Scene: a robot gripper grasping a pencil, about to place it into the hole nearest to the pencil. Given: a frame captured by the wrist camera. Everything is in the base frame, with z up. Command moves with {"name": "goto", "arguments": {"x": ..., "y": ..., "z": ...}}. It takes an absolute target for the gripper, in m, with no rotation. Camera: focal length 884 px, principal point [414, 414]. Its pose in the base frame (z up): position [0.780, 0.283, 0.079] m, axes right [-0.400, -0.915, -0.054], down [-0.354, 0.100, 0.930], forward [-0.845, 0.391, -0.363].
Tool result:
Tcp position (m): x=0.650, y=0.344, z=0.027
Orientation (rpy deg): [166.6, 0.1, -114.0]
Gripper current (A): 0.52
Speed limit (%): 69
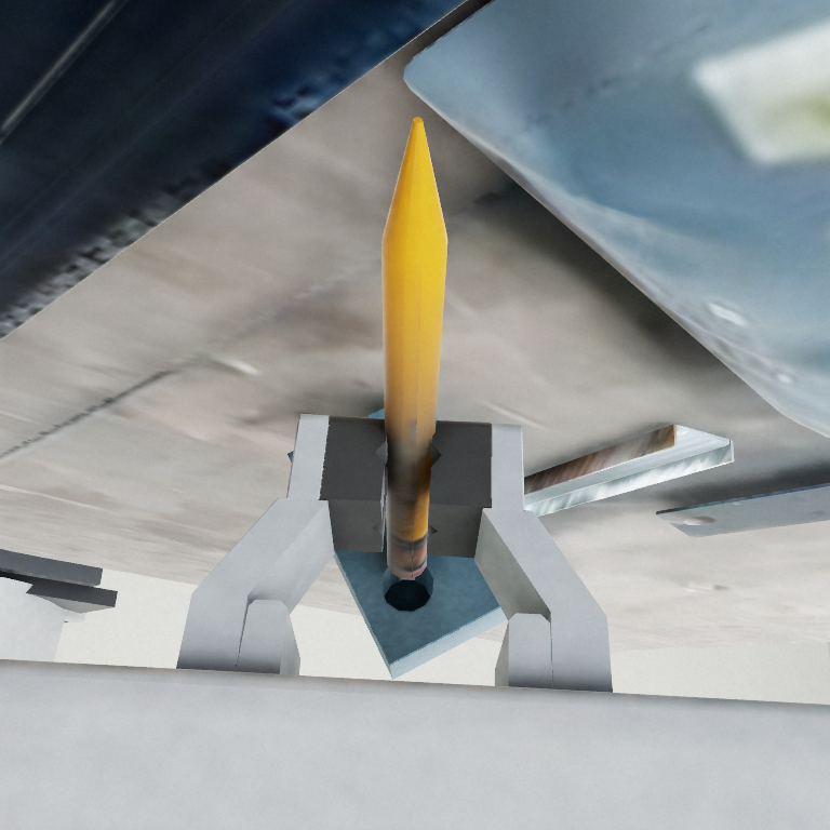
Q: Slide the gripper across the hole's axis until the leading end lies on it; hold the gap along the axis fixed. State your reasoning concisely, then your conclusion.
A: Now at x=0.650, y=0.344, z=0.027
Move by x=0.000, y=0.000, z=0.004
x: 0.650 + 0.000 = 0.650
y: 0.344 + 0.000 = 0.344
z: 0.027 + 0.004 = 0.031
So: {"name": "goto", "arguments": {"x": 0.650, "y": 0.344, "z": 0.031}}
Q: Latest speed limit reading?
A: 69%
